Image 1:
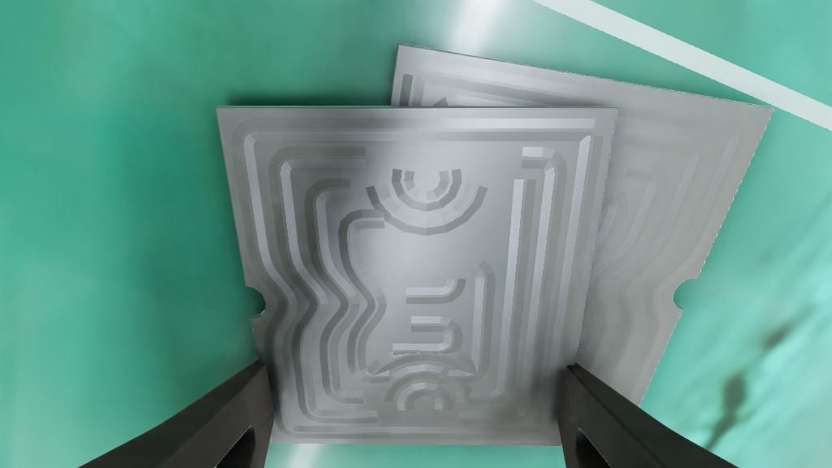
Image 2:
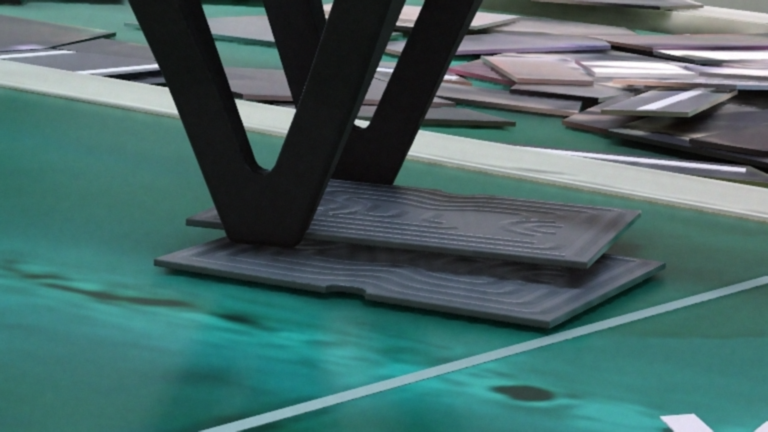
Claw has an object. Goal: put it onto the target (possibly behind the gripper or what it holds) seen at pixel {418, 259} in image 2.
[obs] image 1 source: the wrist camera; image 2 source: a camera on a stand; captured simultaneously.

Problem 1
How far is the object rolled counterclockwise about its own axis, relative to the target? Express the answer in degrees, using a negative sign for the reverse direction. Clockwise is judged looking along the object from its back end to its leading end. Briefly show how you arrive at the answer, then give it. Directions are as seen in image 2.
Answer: Across its leading end, its midline runs from (238, 203) to (615, 243)
Matched to the target, that would run from (249, 199) to (608, 248)
So it's rolled about 9° counterclockwise
So: 9
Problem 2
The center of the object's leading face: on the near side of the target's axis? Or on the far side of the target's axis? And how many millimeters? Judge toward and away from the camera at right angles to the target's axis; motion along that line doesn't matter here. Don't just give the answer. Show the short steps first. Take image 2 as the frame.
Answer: Image 2: leading end at (423, 223), target at (418, 259)
Image 1: leading end at (416, 299), target at (533, 271)
Let g be the gap along the axis, d the offset away from image 2's camera, and s the offset to the right in image 2
s ≈ 0.5 mm
In image 2 it looks 7.5 mm out along the axis: 0.98 g + 0.19 d = 7.5
In image 1 it looks -24.4 mm across the axis (right is positive): -0.97 d + 0.24 s = -24.4
Solving: g = 2.8 mm, d = 25.3 mm
So: 25.3 mm to the far side
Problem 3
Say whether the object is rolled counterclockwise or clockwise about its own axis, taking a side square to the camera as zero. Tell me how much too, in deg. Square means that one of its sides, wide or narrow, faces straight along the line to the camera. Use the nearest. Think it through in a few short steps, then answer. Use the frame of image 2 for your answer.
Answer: Across its leading end, its midline runs from (238, 203) to (615, 243)
Square to the camera, that would run from (230, 209) to (617, 236)
So it's rolled about 13° clockwise
So: 13° clockwise
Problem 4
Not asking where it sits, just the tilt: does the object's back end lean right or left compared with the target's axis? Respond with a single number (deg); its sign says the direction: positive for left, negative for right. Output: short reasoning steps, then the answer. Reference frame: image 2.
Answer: Leading end at (423, 223)
10 mm back along its center line: (427, 175)
If it were straight, that would be at (427, 175)
The difference has a component of 0.2 px left
At about 4.89 px/mm, that's 0.2 / 4.89 = 0.0 mm
Its back end leans asin(0.0 / 10) = 0° that way
So: 0
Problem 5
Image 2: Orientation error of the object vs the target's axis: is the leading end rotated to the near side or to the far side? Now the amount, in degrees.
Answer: 1° to the near side
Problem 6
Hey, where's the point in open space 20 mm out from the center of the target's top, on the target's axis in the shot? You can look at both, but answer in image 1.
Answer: (558, 327)
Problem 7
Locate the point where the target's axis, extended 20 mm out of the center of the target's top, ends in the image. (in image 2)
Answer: (425, 158)
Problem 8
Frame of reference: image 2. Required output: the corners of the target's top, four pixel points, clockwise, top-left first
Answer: (151, 257), (308, 208), (668, 261), (551, 320)
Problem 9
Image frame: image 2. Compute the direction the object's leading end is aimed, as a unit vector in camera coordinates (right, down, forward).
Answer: [-0.07, 0.98, 0.16]
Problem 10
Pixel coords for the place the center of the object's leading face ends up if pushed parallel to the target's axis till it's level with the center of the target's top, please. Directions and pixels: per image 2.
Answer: (422, 236)
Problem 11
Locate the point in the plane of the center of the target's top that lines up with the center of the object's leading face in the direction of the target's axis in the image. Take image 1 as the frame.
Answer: (416, 292)
